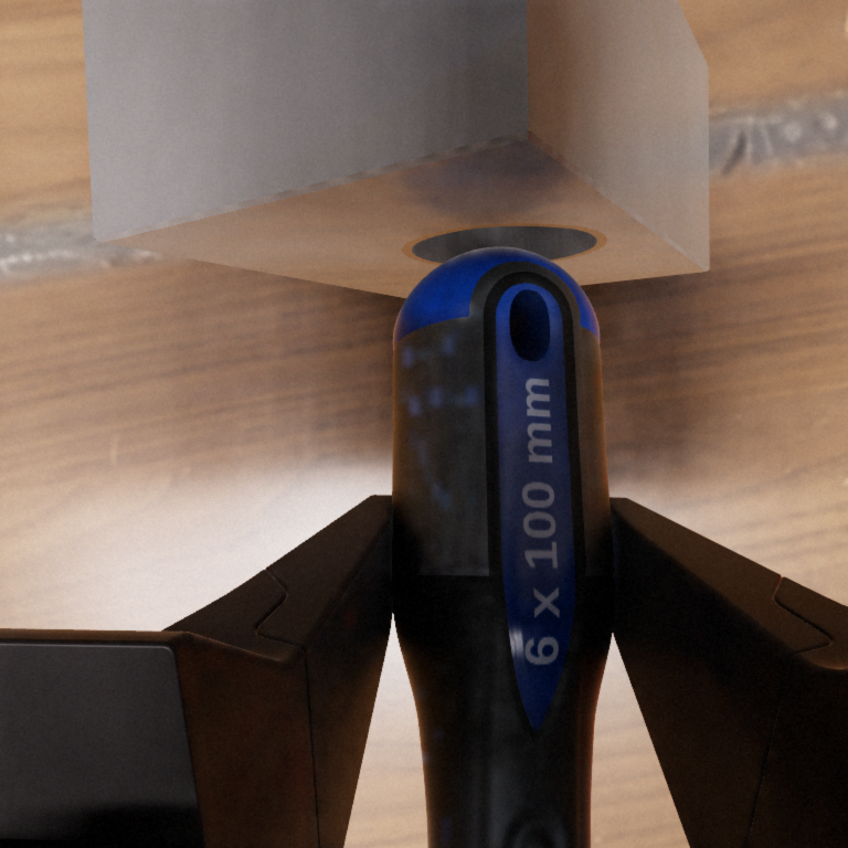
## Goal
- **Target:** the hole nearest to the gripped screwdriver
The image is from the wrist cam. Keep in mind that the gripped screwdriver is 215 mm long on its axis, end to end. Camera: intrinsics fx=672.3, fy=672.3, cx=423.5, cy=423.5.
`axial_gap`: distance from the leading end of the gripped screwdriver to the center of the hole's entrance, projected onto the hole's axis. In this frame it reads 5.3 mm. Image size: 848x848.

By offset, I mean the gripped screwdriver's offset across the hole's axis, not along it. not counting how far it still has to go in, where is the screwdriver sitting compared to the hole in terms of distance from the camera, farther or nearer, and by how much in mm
nearer, 12.6 mm
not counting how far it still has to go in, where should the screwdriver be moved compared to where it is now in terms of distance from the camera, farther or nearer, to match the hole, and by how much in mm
farther, 12.6 mm
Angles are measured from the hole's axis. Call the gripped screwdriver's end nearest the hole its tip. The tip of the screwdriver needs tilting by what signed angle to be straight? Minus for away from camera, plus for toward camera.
+16°
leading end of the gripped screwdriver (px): [493, 264]
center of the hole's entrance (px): [503, 248]
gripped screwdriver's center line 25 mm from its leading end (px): [496, 405]
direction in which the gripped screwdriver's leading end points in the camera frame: [0.00, -0.97, 0.24]
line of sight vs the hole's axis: 78 deg
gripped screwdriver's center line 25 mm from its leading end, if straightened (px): [496, 410]
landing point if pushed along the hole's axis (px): [492, 233]
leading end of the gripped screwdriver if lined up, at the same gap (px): [503, 276]
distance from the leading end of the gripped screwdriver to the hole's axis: 12.7 mm
